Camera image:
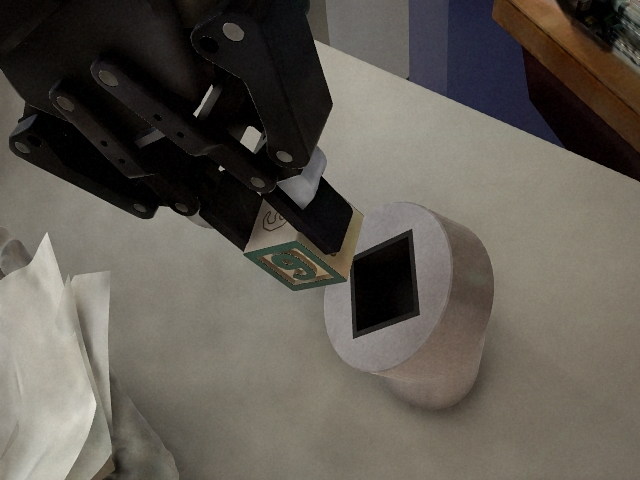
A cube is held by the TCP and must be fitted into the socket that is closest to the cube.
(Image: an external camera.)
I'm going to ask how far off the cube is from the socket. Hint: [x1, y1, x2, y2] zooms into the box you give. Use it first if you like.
[240, 190, 460, 410]
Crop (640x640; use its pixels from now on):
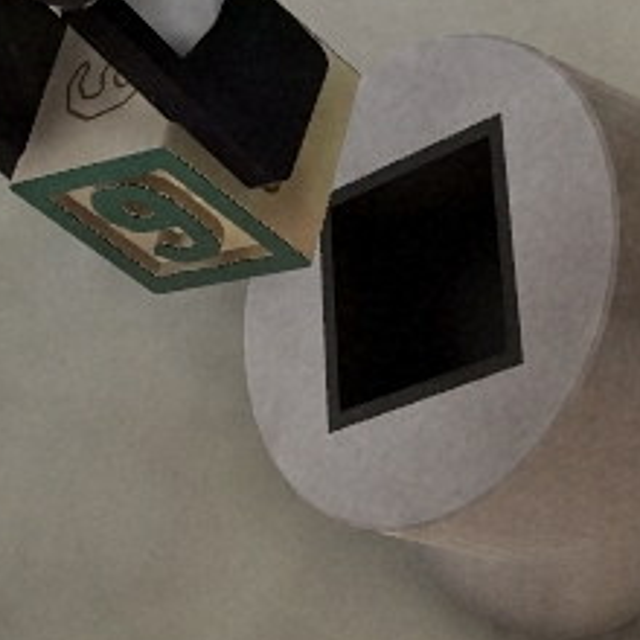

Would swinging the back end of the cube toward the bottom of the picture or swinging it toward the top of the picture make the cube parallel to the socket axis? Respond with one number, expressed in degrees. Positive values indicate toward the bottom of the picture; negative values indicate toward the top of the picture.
15

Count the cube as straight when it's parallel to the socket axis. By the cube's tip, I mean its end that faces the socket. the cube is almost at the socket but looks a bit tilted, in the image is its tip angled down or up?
its tip is angled down.

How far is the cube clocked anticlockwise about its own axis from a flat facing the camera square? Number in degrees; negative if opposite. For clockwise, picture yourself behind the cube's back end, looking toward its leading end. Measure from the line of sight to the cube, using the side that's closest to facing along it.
36

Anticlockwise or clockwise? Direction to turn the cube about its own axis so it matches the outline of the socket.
anticlockwise

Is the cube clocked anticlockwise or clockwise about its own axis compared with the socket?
clockwise

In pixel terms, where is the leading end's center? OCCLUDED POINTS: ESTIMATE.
[259, 187]

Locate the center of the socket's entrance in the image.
[413, 275]

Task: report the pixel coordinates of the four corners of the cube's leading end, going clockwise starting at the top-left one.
[208, 116], [364, 77], [315, 266], [155, 295]

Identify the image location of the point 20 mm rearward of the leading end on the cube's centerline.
[164, 111]

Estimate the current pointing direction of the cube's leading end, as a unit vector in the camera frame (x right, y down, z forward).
[0.64, 0.52, 0.57]

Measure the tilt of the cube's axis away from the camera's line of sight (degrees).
54

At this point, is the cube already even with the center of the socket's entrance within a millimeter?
no

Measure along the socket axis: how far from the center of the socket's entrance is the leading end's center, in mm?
32 mm

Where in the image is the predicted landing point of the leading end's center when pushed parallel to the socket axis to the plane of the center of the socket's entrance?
[419, 245]
